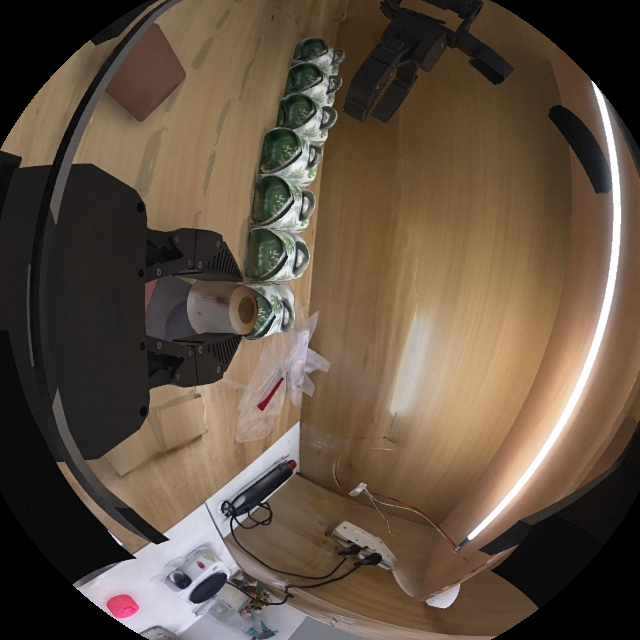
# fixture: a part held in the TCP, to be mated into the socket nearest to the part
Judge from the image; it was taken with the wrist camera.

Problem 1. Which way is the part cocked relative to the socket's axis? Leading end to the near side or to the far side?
Near side
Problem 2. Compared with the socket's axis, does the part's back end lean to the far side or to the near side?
Far side
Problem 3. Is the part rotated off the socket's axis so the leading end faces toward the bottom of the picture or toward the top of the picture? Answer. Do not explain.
Down
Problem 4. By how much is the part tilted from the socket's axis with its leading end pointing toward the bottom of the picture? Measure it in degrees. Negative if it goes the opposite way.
13
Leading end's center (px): [208, 306]
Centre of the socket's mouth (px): [189, 327]
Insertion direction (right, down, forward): [-0.87, -0.22, 0.44]
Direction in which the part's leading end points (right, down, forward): [-0.94, -0.03, 0.33]
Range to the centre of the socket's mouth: 24.6 cm
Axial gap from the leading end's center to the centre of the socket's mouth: 2.14 cm
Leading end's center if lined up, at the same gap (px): [202, 333]
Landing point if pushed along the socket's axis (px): [195, 301]
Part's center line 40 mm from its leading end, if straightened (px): [238, 315]
